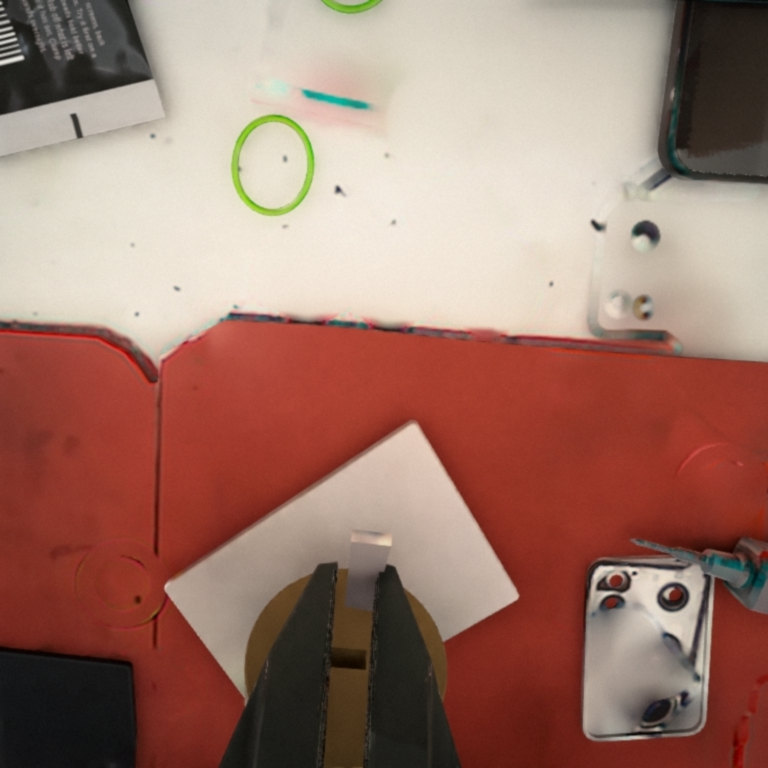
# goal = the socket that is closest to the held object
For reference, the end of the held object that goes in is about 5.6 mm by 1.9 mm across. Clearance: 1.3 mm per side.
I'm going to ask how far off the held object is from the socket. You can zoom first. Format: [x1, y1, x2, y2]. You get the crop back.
[190, 438, 520, 768]
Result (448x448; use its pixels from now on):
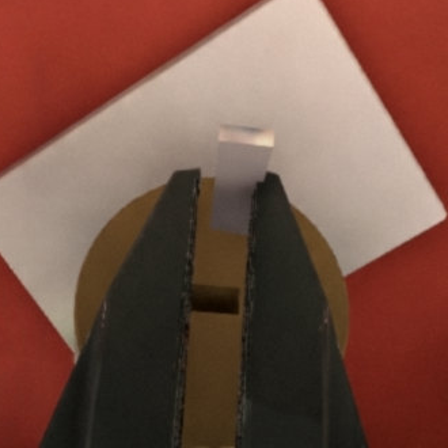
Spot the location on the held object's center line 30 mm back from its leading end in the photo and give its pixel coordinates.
(250, 139)
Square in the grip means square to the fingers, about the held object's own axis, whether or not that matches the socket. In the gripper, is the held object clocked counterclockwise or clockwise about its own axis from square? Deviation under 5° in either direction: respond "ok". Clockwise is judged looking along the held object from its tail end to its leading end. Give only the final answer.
ok
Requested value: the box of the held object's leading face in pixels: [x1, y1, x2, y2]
[213, 218, 249, 235]
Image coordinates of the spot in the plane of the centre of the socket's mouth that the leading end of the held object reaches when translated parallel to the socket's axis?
(209, 324)
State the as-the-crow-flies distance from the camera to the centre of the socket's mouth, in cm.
16.5 cm
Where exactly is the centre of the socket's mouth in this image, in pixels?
(214, 299)
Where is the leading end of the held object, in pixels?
(231, 227)
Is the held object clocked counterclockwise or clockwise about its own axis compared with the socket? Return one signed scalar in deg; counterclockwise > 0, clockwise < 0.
-1
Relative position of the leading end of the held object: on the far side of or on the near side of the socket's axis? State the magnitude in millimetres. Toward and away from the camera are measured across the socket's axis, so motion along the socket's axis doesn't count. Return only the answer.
Near side, 4.1 mm
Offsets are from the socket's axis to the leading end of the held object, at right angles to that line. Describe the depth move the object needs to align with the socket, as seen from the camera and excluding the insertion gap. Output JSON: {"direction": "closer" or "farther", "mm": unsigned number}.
{"direction": "farther", "mm": 4.1}
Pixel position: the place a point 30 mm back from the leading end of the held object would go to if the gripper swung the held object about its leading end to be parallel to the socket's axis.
(261, 100)
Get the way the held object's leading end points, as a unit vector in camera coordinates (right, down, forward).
[-0.09, 0.58, 0.81]
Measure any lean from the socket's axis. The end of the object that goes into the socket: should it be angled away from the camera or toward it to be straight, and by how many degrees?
Toward the camera, 9°
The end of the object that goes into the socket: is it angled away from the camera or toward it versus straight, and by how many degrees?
Away from the camera, 9°
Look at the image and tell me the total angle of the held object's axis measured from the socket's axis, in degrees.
9°
